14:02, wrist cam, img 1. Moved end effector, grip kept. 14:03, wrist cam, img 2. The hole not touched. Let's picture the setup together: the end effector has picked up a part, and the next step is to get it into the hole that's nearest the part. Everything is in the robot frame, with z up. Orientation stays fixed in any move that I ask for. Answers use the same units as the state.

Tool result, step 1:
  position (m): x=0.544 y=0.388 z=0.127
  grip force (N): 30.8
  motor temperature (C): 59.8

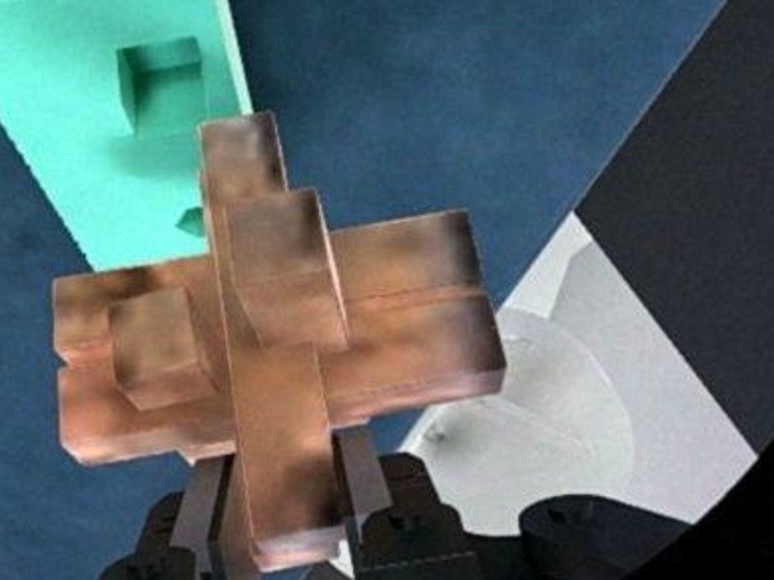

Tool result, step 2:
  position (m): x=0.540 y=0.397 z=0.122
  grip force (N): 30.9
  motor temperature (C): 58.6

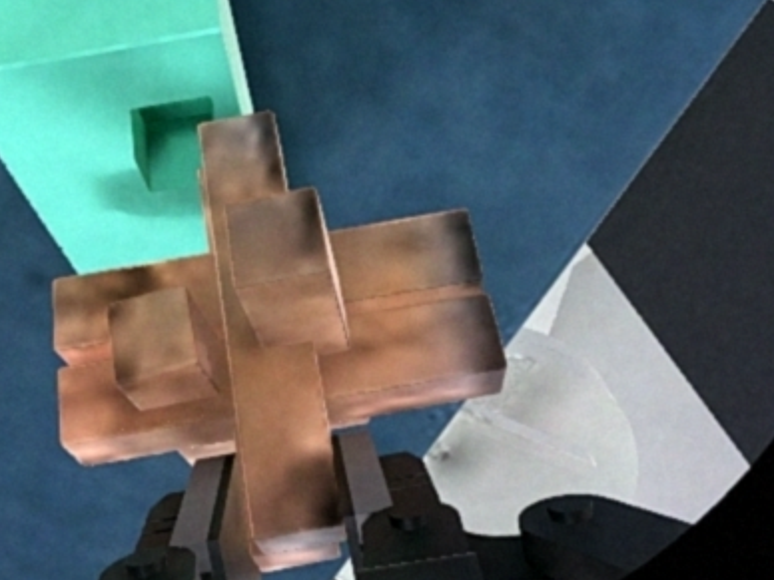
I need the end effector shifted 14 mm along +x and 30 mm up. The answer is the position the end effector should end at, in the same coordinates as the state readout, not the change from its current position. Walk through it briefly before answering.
Now at x=0.540 y=0.397 z=0.122
Move by x=0.014 y=0.000 z=0.030
x: 0.540 + 0.014 = 0.554
y: 0.397 + 0.000 = 0.397
z: 0.122 + 0.030 = 0.152
Final answer: x=0.554 y=0.397 z=0.152
